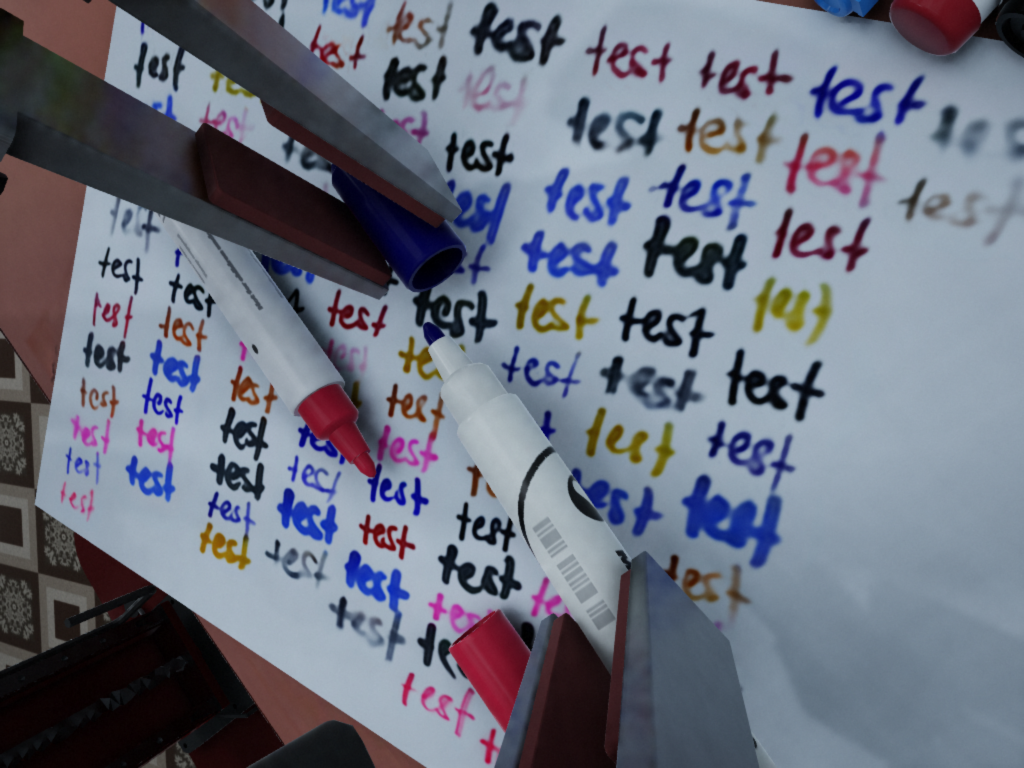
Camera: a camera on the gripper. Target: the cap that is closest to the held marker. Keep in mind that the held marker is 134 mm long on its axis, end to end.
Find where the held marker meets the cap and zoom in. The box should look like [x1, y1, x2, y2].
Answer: [270, 190, 510, 430]
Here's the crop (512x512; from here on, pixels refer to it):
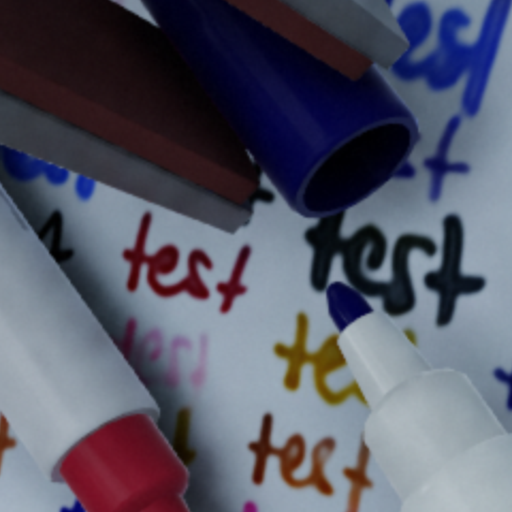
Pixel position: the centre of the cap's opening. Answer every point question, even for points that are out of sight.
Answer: (357, 168)
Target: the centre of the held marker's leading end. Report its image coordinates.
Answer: (330, 282)
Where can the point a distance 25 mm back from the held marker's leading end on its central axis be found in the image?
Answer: (452, 464)
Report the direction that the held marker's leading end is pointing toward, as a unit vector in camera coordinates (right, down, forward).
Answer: [-0.54, -0.78, 0.30]
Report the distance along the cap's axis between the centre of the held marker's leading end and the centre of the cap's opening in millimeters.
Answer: 6.0 mm
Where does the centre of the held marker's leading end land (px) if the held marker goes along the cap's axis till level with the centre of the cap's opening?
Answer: (300, 240)
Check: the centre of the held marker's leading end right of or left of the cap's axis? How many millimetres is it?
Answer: left, 9.6 mm
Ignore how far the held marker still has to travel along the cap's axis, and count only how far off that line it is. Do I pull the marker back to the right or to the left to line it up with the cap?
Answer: right
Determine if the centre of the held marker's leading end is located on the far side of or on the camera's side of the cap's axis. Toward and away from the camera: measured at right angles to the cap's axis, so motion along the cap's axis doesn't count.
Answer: far side
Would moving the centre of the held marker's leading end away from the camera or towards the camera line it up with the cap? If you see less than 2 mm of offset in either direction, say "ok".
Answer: towards
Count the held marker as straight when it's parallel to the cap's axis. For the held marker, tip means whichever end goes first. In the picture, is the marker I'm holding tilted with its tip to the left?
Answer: No
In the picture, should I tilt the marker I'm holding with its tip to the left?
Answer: Yes
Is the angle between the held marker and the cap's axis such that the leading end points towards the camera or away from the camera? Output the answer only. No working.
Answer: away
